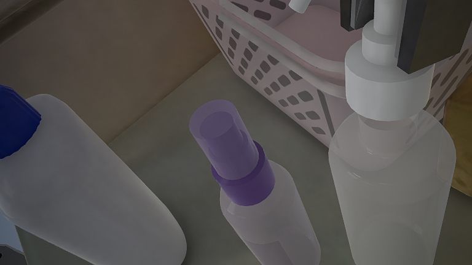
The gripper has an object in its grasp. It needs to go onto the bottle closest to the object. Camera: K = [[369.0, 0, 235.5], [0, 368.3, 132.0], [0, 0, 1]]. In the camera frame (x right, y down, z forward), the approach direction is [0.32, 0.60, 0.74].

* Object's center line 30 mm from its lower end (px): [388, 12]
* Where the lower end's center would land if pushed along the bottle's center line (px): [387, 130]
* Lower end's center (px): [386, 94]
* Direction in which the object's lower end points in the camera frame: [0.26, 0.67, 0.69]
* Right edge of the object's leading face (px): [429, 93]
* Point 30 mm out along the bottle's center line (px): [386, 72]
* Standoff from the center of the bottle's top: 19.3 mm
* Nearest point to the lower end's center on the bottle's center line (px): [387, 96]
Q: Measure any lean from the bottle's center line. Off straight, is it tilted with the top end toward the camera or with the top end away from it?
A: Top away
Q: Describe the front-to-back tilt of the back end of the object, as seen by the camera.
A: Leaning away from the camera
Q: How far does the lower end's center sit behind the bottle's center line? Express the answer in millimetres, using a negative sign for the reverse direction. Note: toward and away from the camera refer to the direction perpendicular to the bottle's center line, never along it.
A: 0.7
